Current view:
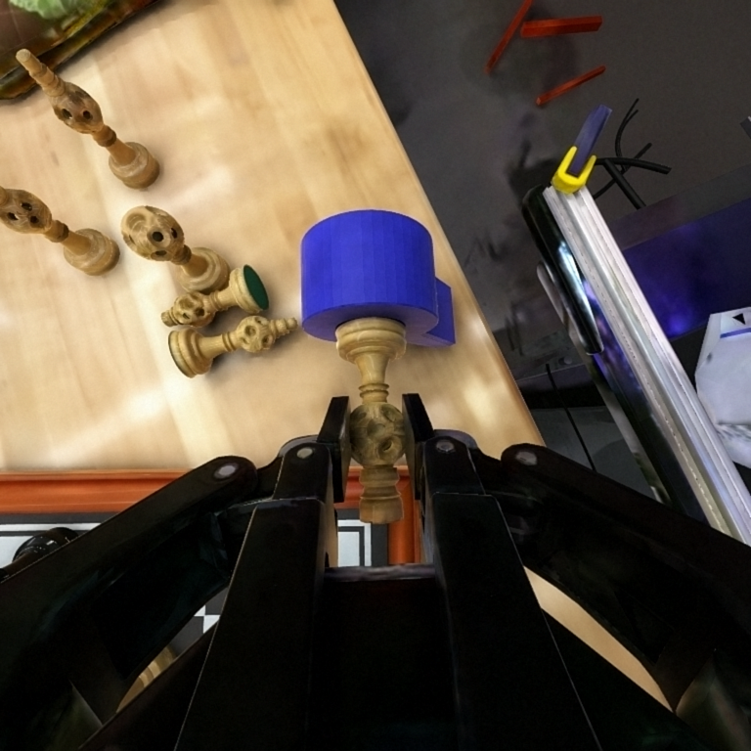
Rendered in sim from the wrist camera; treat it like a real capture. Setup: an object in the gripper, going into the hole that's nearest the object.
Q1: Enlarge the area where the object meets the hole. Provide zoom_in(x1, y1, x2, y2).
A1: zoom_in(210, 180, 560, 530)
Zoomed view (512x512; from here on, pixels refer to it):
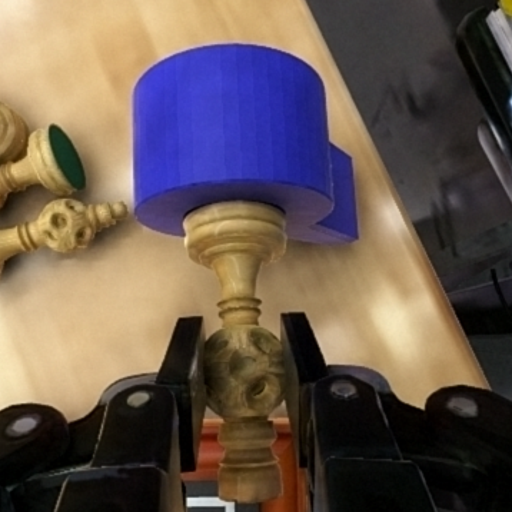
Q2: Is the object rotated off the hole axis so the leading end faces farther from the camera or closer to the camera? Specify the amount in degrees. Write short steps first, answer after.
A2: If it were straight, the object would be seen about 75° from end-on
It's seen about 66° from end-on
Its rear end leans 75 - 66 = 9° closer to the camera, so its leading end points farther from the camera
Answer: 9° farther
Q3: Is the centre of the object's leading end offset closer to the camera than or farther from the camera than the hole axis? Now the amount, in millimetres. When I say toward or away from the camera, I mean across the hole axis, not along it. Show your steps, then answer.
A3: Leading end at [235, 225], hole at [234, 216]
Gap along the axis ≈ 3.7 mm
Pushed straight in, it lands at [234, 213]
Its miss has a component of 3.9 px closer to the camera
Scale that way ≈ 0.93 px/mm
Offset = 3.9 / 0.93 = 4.2 mm
Answer: 4.2 mm closer
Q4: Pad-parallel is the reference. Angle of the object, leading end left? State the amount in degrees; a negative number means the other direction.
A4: 0
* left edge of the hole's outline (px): [183, 219]
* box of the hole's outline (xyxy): [183, 200, 285, 230]
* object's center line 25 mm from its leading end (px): [239, 305]
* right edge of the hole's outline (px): [285, 214]
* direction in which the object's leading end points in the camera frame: [-0.05, -0.96, 0.28]
